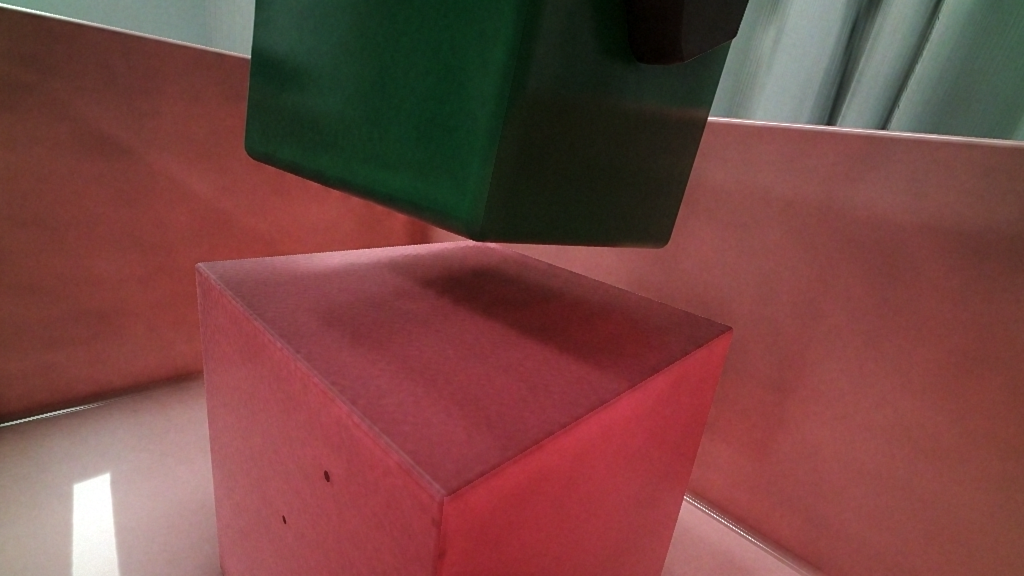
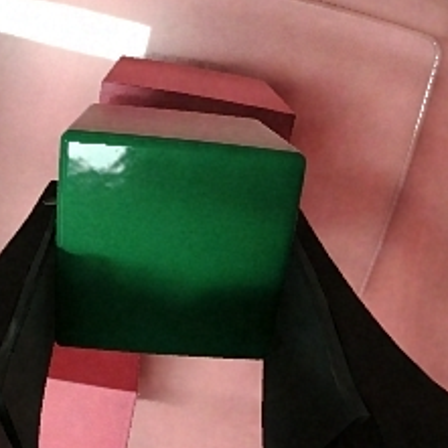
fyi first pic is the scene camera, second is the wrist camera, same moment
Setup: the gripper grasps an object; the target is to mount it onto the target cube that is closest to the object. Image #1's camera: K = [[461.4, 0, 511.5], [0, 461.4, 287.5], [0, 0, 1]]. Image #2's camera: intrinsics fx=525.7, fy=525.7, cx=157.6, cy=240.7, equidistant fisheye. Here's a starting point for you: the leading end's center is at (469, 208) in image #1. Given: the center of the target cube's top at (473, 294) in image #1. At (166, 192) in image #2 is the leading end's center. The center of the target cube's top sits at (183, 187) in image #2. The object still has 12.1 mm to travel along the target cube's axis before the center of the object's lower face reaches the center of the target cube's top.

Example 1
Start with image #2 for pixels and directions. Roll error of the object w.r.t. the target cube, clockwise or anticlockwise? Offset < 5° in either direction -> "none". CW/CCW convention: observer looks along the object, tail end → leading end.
none

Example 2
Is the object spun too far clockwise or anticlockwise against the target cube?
anticlockwise

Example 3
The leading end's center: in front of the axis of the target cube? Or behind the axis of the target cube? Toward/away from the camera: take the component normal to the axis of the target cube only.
In front

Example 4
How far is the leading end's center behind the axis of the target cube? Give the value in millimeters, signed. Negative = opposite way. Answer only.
-3

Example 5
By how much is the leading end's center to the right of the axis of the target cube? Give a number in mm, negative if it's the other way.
-5

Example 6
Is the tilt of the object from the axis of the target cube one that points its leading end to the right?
No

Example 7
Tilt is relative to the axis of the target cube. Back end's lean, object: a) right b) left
a

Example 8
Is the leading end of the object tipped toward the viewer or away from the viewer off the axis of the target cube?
Away

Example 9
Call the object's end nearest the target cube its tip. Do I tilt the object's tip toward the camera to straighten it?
Yes.
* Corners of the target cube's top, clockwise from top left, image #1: (188, 258), (481, 238), (737, 327), (445, 497)
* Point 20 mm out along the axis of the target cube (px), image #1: (490, 160)
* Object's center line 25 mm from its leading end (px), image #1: (504, 37)
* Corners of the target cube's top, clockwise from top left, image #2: (100, 79), (297, 113), (252, 281), (79, 255)
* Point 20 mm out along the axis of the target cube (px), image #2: (185, 213)
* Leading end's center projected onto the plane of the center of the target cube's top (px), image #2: (166, 177)
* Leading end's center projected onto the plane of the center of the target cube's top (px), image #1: (461, 282)
